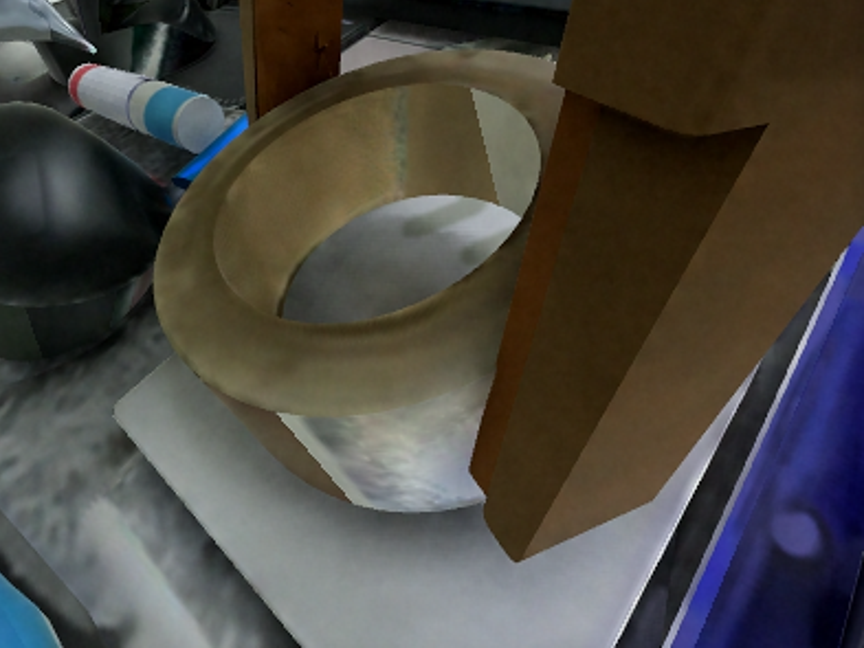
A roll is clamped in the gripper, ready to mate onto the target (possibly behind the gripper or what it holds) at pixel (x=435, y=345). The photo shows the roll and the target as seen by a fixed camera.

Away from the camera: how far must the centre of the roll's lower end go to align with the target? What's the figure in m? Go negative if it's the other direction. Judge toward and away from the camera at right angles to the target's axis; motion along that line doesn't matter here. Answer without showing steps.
-0.0003
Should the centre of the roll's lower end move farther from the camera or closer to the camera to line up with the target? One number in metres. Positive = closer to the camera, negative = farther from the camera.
0.0003
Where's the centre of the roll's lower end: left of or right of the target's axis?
left
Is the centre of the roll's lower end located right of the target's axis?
no
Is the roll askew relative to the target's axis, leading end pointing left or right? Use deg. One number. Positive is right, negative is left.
10
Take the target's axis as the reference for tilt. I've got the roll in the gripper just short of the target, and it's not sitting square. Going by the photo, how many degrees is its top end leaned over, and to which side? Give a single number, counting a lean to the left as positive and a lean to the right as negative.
10°
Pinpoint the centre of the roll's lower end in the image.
(408, 292)
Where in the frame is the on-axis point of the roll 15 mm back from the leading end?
(372, 210)
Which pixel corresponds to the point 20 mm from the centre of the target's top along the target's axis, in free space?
(423, 245)
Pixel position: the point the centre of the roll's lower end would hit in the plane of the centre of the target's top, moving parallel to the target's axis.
(416, 345)
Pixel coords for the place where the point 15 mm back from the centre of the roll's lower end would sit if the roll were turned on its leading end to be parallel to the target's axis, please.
(395, 205)
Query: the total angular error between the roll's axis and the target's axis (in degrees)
10 degrees
